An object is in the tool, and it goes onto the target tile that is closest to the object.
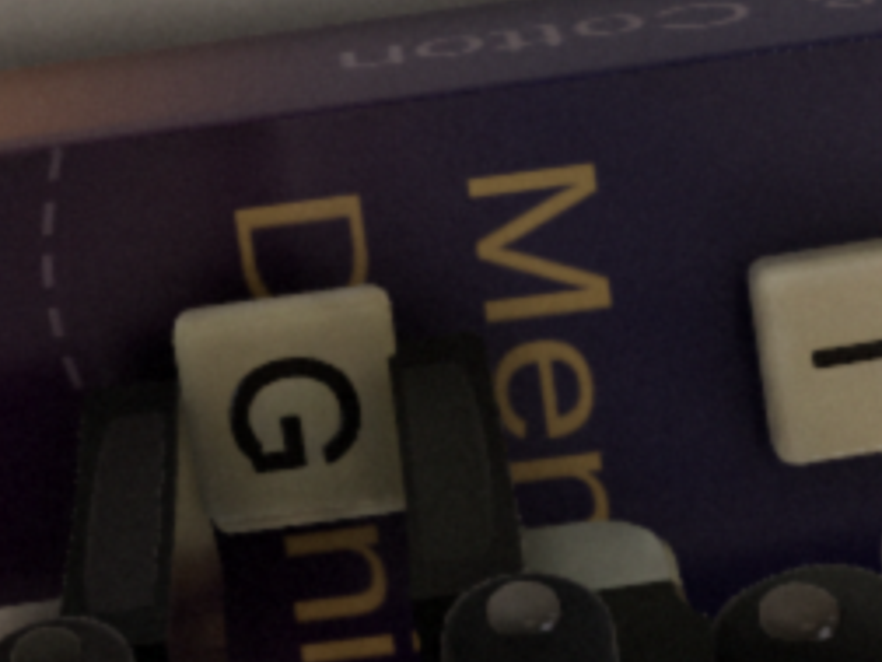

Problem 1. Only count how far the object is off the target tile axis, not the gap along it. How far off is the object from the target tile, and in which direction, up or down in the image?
4.3 mm up
